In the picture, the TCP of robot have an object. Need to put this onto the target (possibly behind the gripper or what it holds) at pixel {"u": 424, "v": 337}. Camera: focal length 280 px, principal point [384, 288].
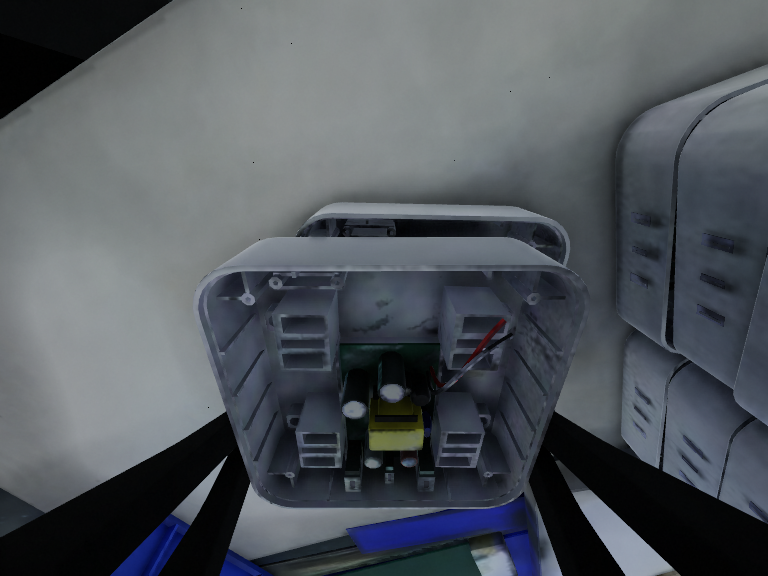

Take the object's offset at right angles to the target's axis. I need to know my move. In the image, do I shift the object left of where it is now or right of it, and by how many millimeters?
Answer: Right of it, 14 mm

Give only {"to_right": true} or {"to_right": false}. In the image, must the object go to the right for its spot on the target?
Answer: {"to_right": true}

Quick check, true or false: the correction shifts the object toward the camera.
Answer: True
